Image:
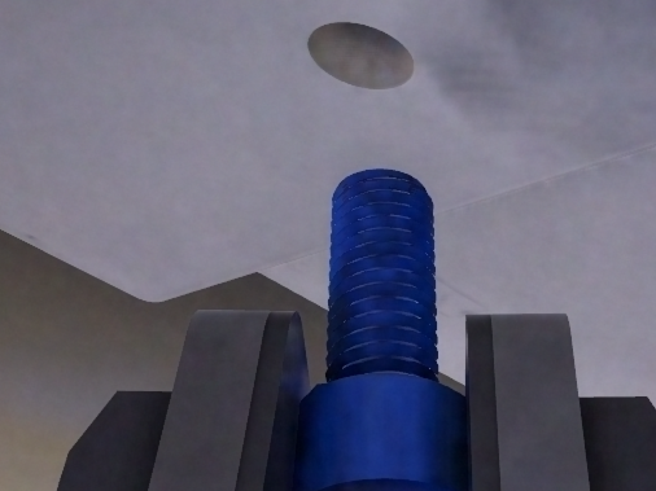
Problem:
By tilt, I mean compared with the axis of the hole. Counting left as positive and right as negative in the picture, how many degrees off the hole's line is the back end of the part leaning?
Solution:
-11.7°
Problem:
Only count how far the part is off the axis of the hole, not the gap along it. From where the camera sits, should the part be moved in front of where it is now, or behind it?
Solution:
in front
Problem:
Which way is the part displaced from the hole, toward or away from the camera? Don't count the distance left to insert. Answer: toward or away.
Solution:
away
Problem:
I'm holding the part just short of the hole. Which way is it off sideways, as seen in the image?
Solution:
Right.
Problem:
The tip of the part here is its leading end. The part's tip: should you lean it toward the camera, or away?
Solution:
toward
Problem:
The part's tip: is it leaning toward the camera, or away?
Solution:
away
